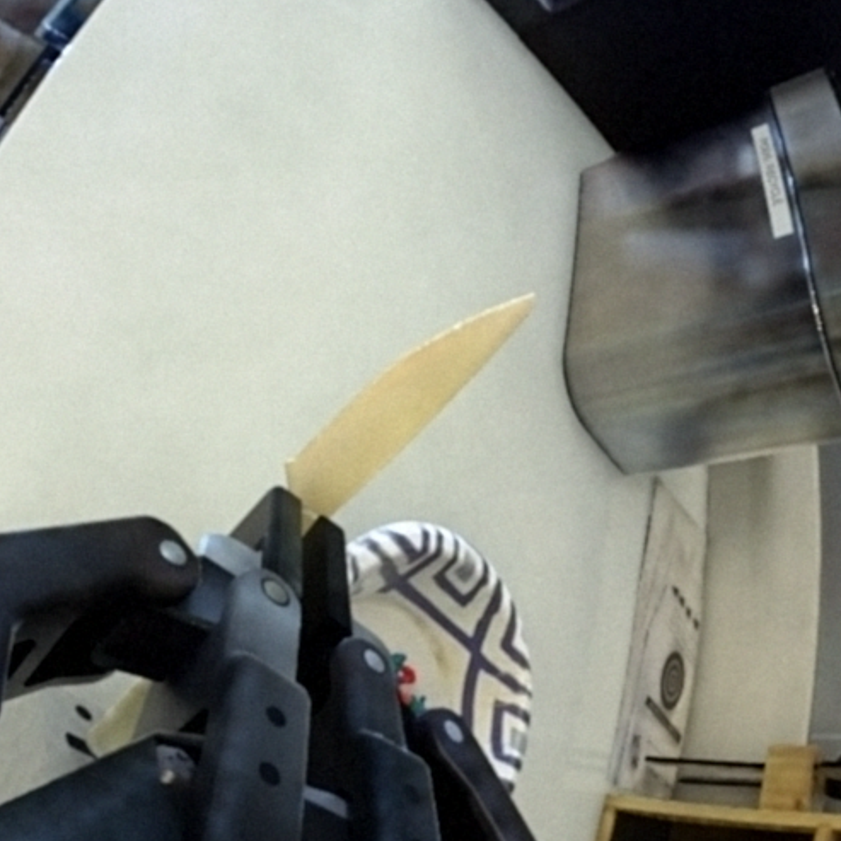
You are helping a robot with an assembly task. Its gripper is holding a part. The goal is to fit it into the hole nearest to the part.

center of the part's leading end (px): (99, 756)
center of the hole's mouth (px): (88, 748)
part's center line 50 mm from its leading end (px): (220, 621)
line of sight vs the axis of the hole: 59.5 degrees
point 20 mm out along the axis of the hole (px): (135, 699)
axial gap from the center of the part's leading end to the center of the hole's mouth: 2.8 mm
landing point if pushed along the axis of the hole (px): (93, 762)
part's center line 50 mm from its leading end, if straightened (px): (228, 620)
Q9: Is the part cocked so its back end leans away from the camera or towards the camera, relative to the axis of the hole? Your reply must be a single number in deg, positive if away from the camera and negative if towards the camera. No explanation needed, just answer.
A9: -4.9
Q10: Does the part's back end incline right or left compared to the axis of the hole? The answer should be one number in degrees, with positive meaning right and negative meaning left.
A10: -1.4
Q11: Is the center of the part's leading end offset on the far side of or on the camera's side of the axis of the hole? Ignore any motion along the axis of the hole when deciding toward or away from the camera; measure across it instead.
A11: camera's side
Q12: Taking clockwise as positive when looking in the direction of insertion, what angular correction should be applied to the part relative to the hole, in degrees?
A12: -18.8°
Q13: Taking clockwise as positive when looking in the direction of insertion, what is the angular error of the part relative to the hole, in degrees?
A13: 18.8°
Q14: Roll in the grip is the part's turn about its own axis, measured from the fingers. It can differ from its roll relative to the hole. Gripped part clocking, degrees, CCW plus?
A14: -6.5°
